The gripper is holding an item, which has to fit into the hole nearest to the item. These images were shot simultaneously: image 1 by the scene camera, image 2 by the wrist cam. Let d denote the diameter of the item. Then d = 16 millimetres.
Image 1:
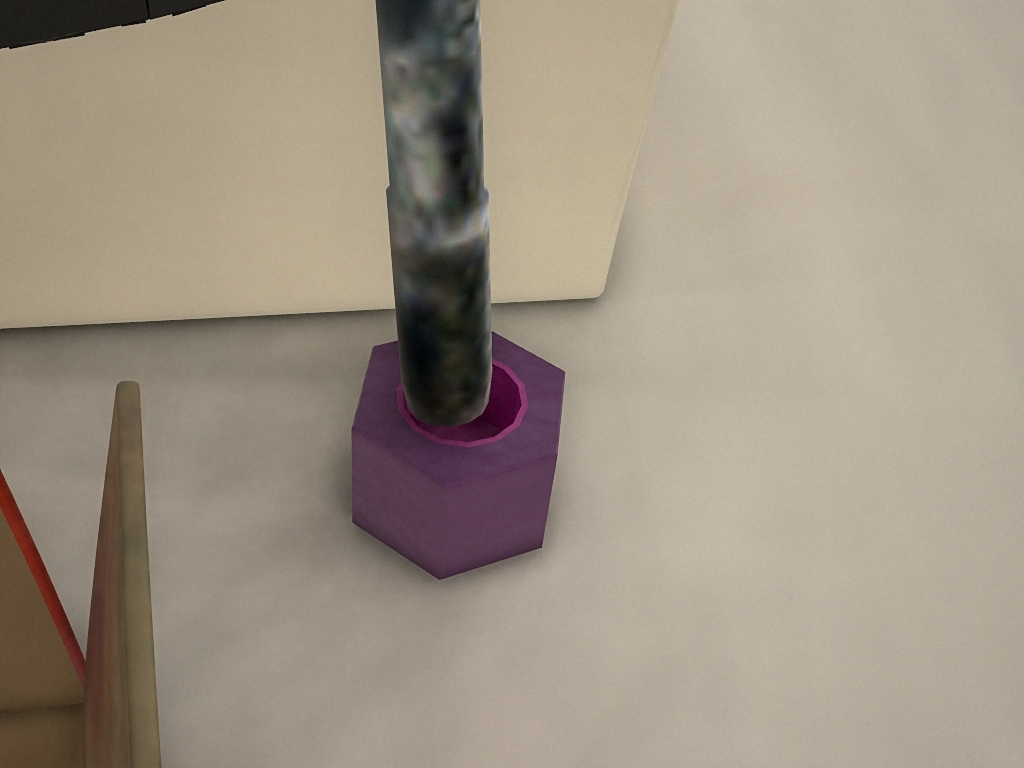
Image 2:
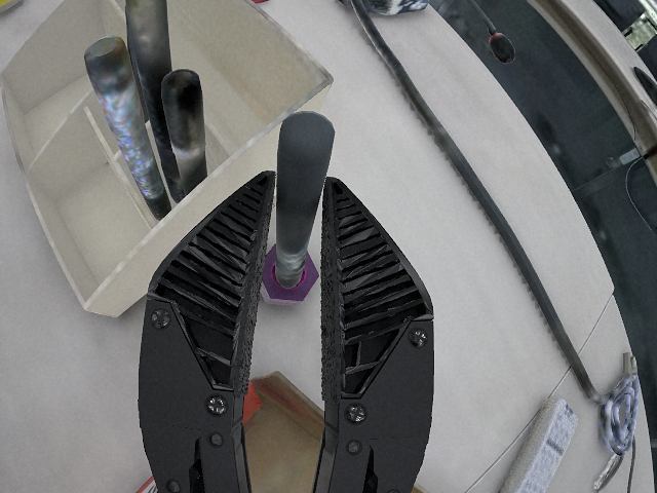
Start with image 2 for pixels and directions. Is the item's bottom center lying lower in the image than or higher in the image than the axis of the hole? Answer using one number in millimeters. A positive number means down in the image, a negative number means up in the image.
+4.1

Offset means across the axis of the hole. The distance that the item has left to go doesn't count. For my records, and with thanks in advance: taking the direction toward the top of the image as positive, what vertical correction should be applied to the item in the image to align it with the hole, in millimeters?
+4.1 mm

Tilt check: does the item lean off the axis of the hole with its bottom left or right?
Right

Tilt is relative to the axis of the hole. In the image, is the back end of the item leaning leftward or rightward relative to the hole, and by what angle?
Leftward, 8°

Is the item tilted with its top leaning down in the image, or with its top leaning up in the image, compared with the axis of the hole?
Up

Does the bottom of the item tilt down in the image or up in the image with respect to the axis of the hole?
Down
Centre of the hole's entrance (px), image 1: [462, 397]
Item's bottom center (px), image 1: [447, 404]
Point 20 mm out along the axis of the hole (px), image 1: [469, 314]
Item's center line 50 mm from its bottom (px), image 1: [435, 147]
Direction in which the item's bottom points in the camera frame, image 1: [0.00, 0.78, 0.62]
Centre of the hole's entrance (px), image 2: [288, 272]
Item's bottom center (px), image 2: [288, 277]
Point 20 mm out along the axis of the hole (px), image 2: [294, 264]
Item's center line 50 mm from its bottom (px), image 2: [291, 252]
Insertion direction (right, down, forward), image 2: [-0.28, 0.29, 0.92]
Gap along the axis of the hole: 1.2 mm
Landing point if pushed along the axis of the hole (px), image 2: [287, 278]
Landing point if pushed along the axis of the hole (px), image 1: [447, 409]
